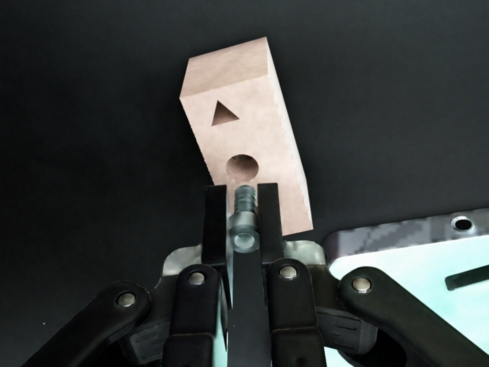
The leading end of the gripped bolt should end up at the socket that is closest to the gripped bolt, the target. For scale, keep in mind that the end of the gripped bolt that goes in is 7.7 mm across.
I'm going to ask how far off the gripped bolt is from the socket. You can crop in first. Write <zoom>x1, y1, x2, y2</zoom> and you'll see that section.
<zoom>130, 130, 290, 290</zoom>
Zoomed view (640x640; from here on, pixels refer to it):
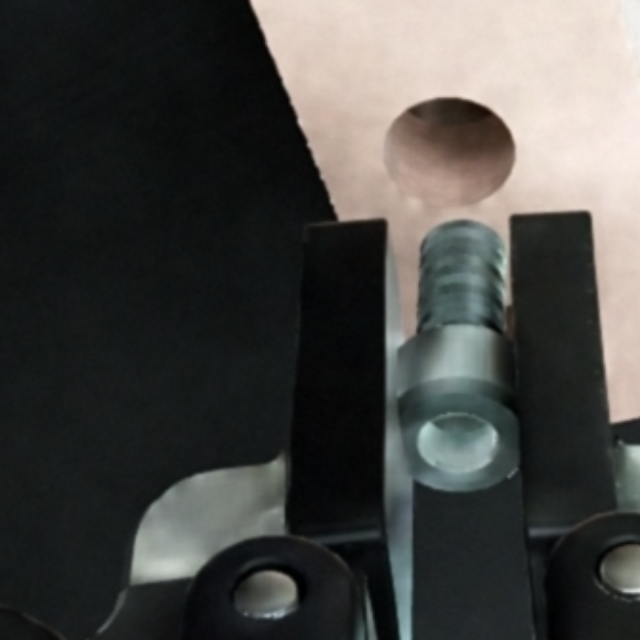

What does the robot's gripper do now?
Move the gripped bolt 2.6 mm away from the camera. Then push it straight in.
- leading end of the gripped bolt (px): (462, 253)
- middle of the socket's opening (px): (449, 153)
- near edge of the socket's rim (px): (450, 96)
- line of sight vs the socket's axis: 34°
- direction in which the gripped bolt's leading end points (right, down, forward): [0.02, -0.61, 0.80]
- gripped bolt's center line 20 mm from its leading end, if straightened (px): (460, 397)
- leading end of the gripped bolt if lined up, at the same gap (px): (445, 275)
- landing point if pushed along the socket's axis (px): (464, 131)
